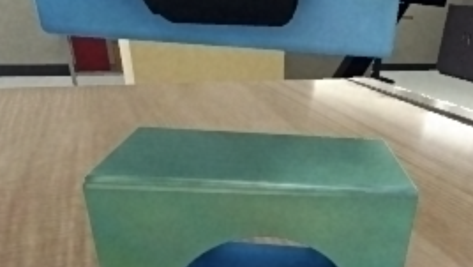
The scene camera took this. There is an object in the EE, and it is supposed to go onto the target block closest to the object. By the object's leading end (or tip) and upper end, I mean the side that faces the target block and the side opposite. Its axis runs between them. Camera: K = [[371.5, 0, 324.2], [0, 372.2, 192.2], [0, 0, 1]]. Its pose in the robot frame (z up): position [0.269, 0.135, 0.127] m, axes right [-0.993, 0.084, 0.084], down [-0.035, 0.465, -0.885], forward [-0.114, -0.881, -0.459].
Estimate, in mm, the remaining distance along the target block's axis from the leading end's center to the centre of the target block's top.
21.5 mm
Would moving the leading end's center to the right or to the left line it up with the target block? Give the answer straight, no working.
right
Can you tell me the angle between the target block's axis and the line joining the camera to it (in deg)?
68 degrees
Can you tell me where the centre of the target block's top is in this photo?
(262, 153)
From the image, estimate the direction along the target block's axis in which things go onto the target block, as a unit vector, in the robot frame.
[0.00, 0.00, -1.00]
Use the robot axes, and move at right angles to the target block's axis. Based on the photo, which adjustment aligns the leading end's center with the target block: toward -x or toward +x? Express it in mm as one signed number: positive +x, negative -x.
-6.9
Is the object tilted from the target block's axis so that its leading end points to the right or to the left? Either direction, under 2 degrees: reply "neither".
neither
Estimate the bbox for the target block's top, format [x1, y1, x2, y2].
[73, 124, 423, 191]
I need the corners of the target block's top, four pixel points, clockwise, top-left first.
(73, 178), (137, 124), (386, 137), (423, 191)
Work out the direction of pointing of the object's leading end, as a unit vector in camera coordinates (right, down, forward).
[-0.08, 0.88, 0.46]
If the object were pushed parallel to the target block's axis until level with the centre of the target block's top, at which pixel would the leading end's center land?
(236, 135)
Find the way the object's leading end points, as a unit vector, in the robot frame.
[-0.01, 0.00, -1.00]
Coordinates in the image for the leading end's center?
(234, 39)
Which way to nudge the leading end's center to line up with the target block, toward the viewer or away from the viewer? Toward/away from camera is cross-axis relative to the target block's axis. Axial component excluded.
toward
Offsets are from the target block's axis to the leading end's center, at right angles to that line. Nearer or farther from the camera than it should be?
farther
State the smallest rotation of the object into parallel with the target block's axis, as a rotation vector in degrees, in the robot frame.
[0, 0, 0]
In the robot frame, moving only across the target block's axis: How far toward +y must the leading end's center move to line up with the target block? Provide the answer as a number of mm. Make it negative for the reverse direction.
+11.2
